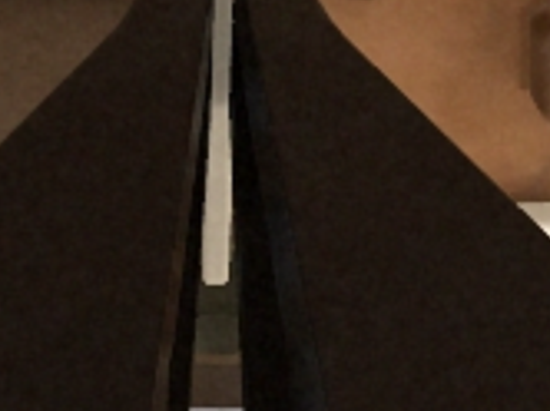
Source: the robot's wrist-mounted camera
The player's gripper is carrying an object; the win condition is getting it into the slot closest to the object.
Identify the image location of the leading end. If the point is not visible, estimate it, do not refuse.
x=214, y=249
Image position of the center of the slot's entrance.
x=217, y=298
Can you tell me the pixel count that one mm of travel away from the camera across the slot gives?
6.8
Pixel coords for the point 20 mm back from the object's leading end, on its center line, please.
x=218, y=125
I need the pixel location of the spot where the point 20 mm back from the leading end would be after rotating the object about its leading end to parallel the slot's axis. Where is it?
x=215, y=135
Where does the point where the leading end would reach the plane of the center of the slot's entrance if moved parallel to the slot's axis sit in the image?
x=214, y=300
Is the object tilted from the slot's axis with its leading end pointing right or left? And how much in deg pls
1° left
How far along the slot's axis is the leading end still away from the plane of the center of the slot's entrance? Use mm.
10 mm
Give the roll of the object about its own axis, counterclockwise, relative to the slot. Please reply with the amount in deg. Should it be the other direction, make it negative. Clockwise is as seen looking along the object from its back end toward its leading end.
3
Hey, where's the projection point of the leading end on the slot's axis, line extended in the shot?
x=217, y=248
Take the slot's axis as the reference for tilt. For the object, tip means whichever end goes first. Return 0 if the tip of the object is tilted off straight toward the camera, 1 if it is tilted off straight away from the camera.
0
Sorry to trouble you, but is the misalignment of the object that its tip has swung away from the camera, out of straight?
No
